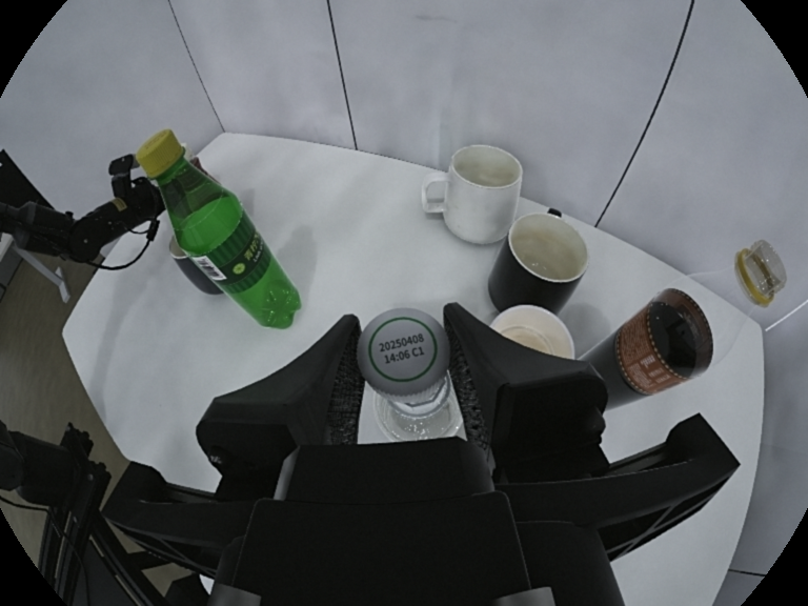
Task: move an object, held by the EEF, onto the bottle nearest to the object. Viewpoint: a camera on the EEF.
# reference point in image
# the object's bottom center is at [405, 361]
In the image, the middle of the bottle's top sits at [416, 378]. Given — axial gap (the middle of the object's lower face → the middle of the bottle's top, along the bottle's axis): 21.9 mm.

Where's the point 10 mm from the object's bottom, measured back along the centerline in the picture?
[403, 352]

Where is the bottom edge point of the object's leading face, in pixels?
[405, 403]

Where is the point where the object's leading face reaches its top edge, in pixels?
[405, 321]

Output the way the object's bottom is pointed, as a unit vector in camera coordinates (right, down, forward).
[0.07, 0.46, 0.89]

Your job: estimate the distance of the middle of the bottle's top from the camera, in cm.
13.4 cm

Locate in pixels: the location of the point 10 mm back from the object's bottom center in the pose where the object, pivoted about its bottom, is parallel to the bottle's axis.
[403, 352]

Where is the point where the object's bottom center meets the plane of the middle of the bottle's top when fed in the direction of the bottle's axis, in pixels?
[408, 375]

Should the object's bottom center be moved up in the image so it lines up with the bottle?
no

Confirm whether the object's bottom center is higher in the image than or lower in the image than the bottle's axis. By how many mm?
higher, 1.2 mm

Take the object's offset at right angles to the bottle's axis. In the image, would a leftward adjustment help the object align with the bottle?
No

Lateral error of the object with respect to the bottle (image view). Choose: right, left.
Left

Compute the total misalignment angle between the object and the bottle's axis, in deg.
0°
